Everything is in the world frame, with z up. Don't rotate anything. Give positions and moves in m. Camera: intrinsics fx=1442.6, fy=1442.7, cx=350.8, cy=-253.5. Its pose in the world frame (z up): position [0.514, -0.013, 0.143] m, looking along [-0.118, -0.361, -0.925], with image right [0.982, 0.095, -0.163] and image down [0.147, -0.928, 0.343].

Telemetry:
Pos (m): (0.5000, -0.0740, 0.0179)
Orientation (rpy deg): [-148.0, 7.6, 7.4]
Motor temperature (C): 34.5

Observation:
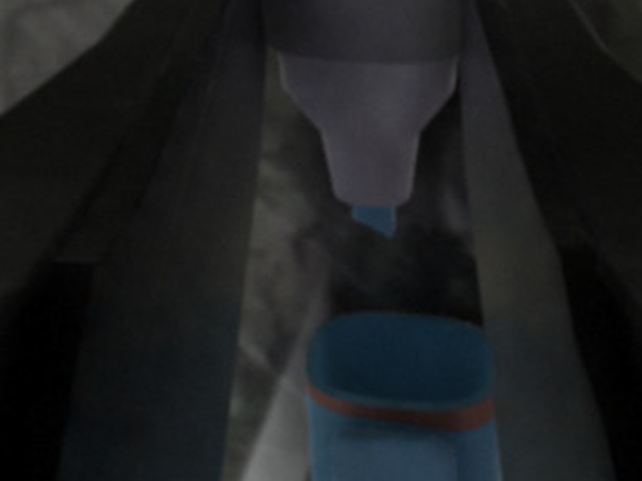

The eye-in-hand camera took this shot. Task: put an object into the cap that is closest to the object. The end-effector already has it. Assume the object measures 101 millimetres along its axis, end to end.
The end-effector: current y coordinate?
-0.0740 m

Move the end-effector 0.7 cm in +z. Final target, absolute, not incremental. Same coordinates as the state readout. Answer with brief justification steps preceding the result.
Now at (0.5000, -0.0740, 0.0179)
Move by (0.0000, 0.0000, 0.0070)
x: 0.5000 + 0.0000 = 0.5000
y: -0.0740 + 0.0000 = -0.0740
z: 0.0179 + 0.0070 = 0.0249
Answer: (0.5000, -0.0740, 0.0249)
